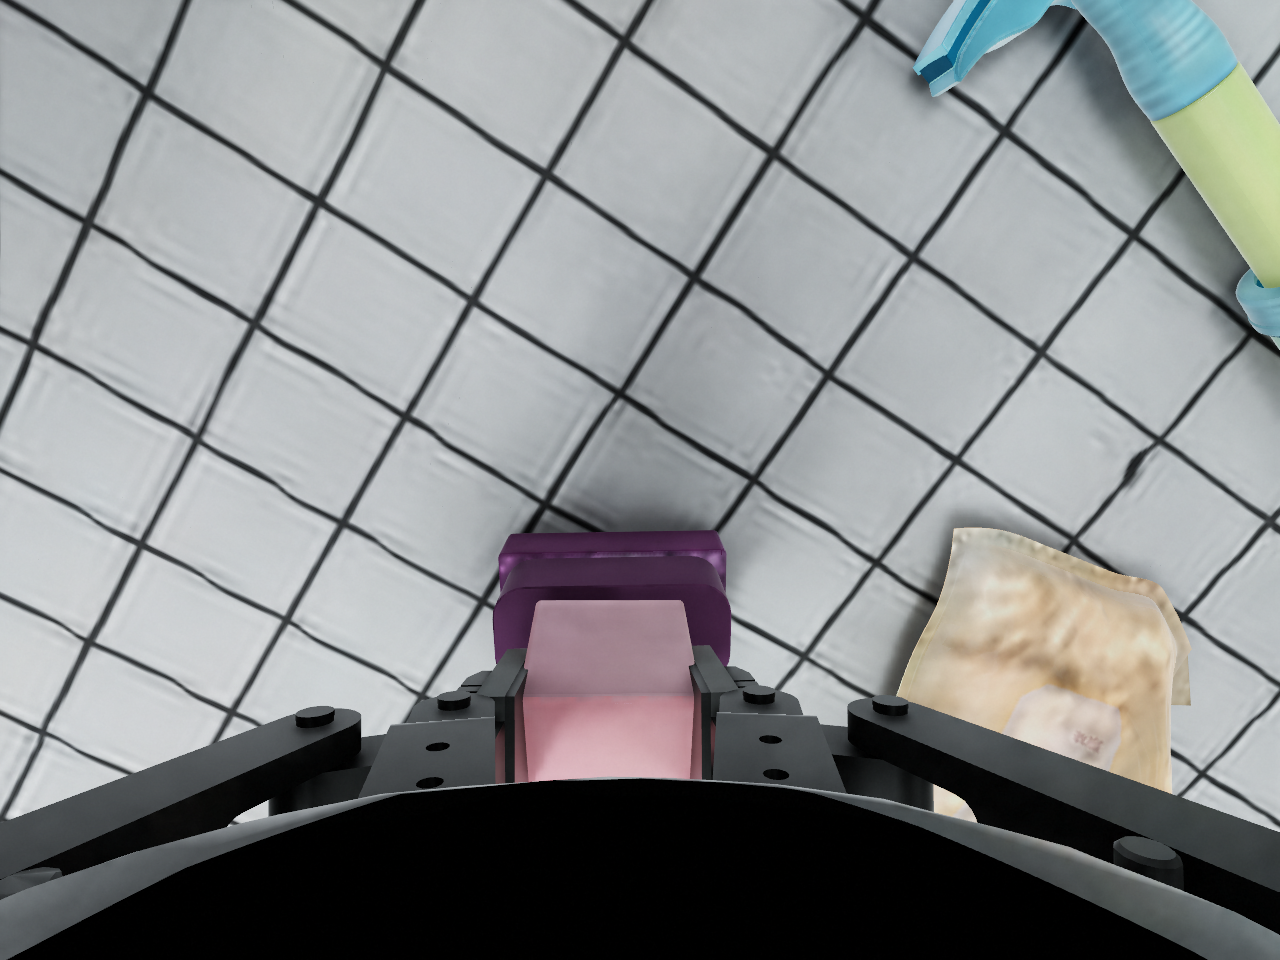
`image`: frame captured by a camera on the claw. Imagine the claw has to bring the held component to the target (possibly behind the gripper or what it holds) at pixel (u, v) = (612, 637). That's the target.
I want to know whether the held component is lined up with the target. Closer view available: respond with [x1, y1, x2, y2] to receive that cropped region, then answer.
[330, 460, 780, 910]
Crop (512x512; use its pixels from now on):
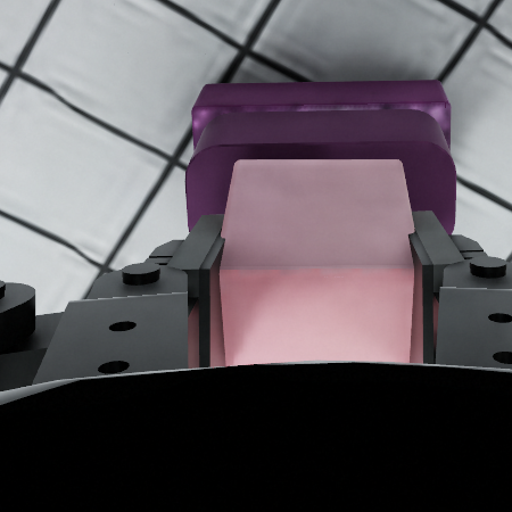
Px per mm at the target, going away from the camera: 4.1
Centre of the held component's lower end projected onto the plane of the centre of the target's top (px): [319, 195]
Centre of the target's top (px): [321, 202]
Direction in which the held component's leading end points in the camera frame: [-0.04, -0.37, 0.93]
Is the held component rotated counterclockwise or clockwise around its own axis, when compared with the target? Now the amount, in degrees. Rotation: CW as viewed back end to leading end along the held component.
Clockwise, 1.5°
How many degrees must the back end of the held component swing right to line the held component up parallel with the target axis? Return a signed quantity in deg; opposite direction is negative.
-1.1
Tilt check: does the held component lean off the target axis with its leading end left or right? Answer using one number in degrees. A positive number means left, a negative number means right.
1.1
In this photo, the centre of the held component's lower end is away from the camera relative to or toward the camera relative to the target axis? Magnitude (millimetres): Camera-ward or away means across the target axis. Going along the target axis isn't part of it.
Toward, 1.6 mm
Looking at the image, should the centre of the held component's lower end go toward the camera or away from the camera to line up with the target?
Away
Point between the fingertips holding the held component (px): [318, 276]
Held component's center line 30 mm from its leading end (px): [318, 336]
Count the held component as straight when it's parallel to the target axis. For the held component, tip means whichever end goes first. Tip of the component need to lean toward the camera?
No
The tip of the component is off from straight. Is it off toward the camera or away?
toward
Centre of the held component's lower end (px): [318, 224]
